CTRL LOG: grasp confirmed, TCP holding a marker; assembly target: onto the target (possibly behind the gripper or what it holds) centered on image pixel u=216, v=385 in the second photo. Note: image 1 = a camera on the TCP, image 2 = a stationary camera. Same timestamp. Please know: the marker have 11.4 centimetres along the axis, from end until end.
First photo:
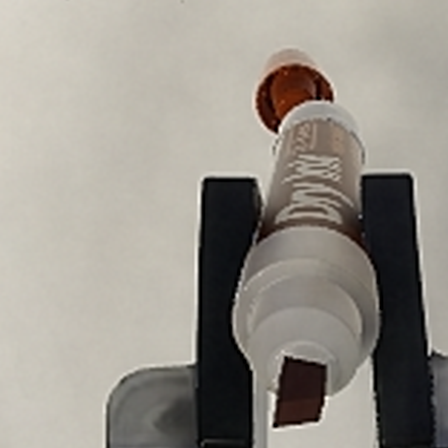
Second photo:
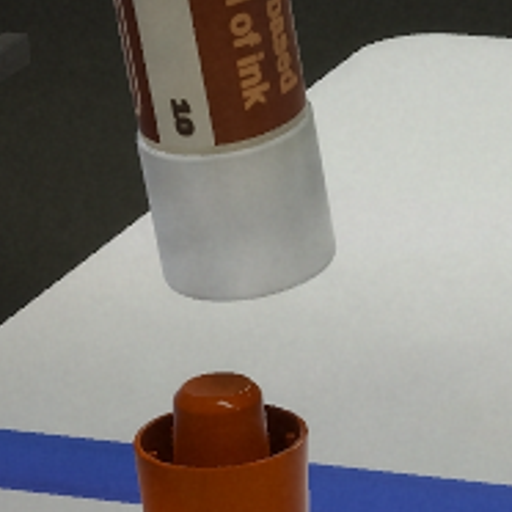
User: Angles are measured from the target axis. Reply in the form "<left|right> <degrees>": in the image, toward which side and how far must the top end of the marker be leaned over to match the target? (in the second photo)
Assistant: right 6
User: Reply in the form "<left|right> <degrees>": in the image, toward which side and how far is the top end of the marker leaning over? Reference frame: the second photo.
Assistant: left 6
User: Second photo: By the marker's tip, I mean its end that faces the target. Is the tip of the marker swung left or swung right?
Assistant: It's swung right.
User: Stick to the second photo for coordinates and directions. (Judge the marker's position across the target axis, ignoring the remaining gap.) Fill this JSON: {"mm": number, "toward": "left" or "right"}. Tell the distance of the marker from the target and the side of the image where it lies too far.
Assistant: {"mm": 4.4, "toward": "right"}
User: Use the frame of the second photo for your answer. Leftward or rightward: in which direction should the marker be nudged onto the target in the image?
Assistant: Leftward
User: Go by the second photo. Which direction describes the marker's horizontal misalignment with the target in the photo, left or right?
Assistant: Right
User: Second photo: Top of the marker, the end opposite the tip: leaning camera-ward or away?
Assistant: Camera-ward
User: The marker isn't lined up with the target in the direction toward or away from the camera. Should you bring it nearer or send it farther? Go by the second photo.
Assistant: Nearer
